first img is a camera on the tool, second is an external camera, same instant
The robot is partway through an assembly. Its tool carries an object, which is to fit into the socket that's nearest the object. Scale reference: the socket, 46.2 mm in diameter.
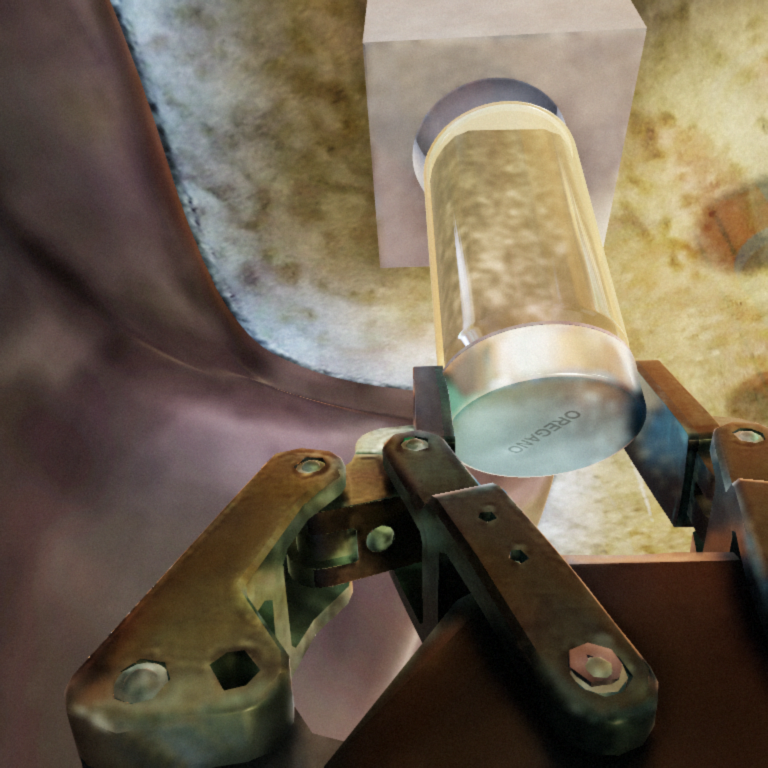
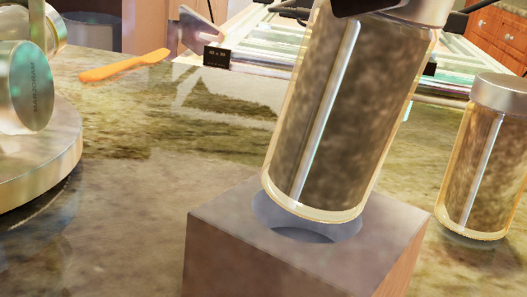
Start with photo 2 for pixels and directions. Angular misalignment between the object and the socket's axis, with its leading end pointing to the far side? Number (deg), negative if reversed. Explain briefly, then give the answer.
If it were straight, the object would be seen about 62° from end-on
It's seen about 61° from end-on
Its rear end leans 62 - 61 = 1° to the near side, so its leading end points to the far side
=> 1
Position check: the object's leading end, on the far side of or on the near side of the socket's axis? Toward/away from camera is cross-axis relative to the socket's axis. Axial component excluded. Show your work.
Photo 2: leading end at x=310, y=193, socket at x=306, y=210
Photo 1: leading end at x=498, y=163, socket at x=489, y=154
Let g be the gap along the axis, d the offset away from photo 2's camera, and s the offset to the right in photo 2
s ≈ 0.0 mm
In photo 2 it looks 7.1 mm out along the axis: 0.87 g + 0.5 d = 7.1
In photo 1 it looks 2.0 mm across the axis (right is positive): 0.97 d + 0.22 s = 2.0
Solving: g = 7.0 mm, d = 2.1 mm
=> far side
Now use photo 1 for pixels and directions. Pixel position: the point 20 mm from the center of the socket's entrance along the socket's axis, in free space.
x=495, y=190
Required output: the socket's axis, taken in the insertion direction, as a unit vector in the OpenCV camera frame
[0.02, -0.73, 0.69]
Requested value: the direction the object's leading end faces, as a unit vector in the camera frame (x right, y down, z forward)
[-0.02, -0.82, 0.57]
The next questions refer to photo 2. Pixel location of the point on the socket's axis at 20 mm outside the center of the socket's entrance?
x=315, y=167
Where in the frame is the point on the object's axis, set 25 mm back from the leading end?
x=329, y=140
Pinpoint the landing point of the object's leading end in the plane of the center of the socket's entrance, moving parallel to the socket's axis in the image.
x=307, y=207
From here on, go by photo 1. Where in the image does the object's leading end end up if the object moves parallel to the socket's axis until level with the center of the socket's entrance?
x=496, y=151
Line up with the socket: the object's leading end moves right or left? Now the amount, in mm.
2.0 mm left
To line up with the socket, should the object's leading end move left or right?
left
